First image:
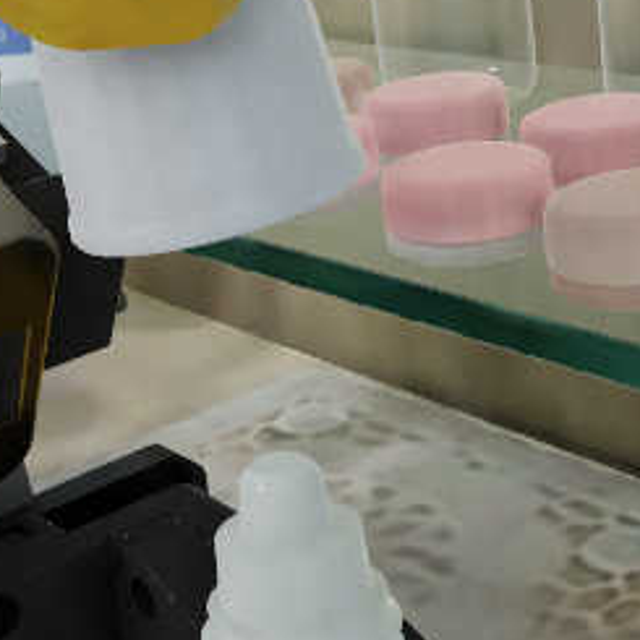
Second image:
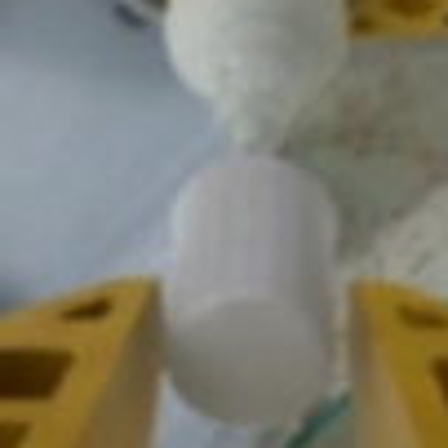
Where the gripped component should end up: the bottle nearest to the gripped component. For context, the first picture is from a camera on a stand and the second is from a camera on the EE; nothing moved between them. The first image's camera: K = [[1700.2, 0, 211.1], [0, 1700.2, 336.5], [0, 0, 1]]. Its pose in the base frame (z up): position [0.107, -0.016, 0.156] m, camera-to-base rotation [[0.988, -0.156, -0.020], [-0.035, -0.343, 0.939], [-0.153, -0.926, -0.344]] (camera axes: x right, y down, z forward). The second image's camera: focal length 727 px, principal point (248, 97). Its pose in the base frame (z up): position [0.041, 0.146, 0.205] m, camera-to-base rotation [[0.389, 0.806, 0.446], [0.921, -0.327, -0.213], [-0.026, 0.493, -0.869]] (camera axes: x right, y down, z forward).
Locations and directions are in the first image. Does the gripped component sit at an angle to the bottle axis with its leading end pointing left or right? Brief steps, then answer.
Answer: Leading end at (220, 203)
10 mm back along its center line: (187, 85)
If it were straight, that would be at (201, 83)
The difference has a component of 13.7 px left
At about 12.58 px/mm, that's 13.7 / 12.58 = 1.1 mm
Its rear end leans asin(1.1 / 10) = 6° that way, so its leading end points right
Answer: right

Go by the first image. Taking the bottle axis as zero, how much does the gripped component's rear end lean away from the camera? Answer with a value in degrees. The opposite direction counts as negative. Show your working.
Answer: If it were straight, the gripped component would be seen about 74° from end-on
It's seen about 77° from end-on
Its rear end leans 77 - 74 = 3° away from the camera, so its leading end points toward the camera
Answer: 3

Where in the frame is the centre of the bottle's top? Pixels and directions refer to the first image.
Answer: (277, 462)

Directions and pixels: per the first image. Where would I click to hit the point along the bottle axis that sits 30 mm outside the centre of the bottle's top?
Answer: (225, 122)

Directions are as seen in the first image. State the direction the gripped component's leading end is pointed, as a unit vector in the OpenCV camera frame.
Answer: [0.26, 0.92, 0.30]

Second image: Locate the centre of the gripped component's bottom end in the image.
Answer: (253, 224)

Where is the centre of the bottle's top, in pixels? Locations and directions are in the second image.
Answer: (254, 149)

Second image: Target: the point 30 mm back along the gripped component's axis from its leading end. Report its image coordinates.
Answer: (249, 367)

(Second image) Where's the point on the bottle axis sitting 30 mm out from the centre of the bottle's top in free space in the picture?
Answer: (251, 263)

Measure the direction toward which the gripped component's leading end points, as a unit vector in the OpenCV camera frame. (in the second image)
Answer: [0.02, -0.39, 0.92]

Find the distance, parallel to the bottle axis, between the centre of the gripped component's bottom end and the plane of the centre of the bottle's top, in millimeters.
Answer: 23.3 mm

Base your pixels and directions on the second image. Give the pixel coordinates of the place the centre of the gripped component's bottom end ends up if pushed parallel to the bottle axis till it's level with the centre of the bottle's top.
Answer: (256, 141)

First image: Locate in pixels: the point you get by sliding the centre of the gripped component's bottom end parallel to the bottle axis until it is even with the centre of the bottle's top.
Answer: (261, 461)

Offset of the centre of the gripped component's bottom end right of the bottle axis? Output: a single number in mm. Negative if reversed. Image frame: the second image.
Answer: 0.2

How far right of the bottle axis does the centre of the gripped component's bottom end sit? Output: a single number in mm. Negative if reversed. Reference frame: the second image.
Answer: 0.2

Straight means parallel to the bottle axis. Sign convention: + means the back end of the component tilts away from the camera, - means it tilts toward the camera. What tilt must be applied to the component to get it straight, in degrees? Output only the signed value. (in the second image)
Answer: +7

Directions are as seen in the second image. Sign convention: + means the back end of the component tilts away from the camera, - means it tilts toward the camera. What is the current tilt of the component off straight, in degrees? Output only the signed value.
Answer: -7
